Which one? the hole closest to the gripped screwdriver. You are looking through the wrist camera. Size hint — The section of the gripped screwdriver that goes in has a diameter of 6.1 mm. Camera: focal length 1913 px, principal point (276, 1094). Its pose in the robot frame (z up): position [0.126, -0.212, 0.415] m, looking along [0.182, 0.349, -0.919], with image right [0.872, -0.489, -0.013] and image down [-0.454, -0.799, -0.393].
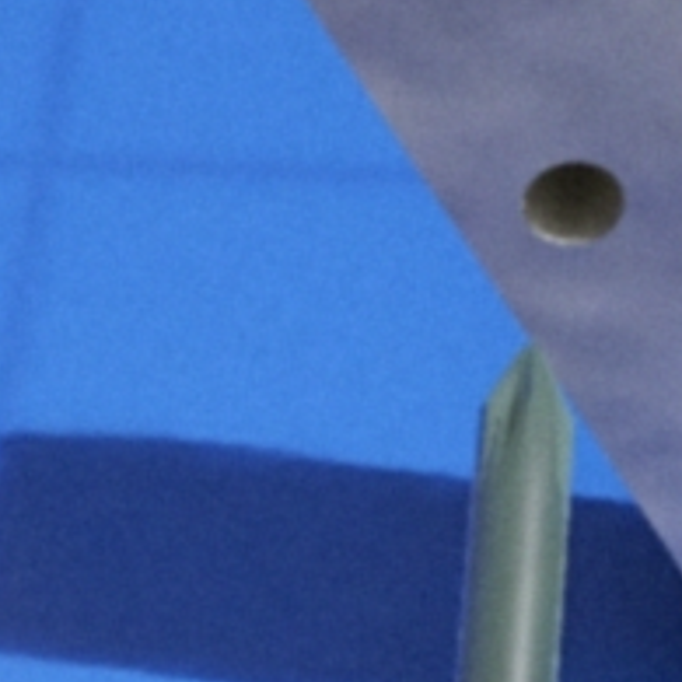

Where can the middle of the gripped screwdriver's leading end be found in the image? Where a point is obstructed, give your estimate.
(531, 350)
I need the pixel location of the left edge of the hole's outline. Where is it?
(522, 205)
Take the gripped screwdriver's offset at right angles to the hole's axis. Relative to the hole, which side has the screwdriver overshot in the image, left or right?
Left
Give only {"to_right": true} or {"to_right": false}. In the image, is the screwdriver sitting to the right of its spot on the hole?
{"to_right": false}
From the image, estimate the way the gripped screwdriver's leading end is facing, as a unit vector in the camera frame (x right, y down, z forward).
[0.10, -0.96, 0.26]
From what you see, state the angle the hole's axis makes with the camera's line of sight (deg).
42°
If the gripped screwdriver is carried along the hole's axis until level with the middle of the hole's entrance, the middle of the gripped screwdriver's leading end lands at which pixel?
(541, 170)
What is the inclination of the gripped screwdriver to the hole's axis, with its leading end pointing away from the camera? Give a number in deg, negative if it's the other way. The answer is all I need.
-8
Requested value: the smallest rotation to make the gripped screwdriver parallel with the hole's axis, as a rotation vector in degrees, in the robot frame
[-7, 5, 1]
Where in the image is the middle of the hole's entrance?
(573, 204)
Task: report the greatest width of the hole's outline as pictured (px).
103 px
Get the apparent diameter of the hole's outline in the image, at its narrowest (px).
83 px
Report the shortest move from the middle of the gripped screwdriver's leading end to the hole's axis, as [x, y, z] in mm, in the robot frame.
[2.1, -1.4, -2.7]
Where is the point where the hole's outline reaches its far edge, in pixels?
(571, 245)
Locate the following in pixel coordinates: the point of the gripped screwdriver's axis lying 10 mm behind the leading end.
(521, 487)
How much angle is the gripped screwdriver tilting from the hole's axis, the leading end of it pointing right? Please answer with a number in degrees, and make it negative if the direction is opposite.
1
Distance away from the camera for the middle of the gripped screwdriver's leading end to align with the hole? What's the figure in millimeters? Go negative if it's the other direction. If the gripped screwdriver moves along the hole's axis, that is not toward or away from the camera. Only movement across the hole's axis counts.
3
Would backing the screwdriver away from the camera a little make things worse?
No
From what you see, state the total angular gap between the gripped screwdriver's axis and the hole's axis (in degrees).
8°
